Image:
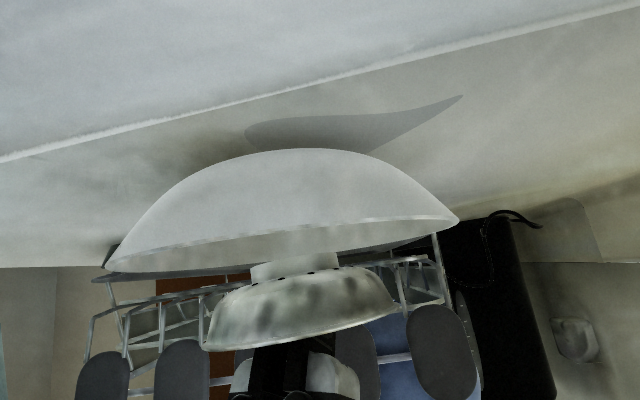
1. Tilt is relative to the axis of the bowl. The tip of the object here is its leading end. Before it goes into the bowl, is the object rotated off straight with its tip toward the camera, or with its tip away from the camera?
It's rotated with its tip away from the camera.

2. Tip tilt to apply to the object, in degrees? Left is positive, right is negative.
-2°

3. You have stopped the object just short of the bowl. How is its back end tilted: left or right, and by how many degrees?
Right, 2°

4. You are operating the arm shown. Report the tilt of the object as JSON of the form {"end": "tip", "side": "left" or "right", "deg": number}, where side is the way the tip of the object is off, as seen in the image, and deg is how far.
{"end": "tip", "side": "left", "deg": 2}
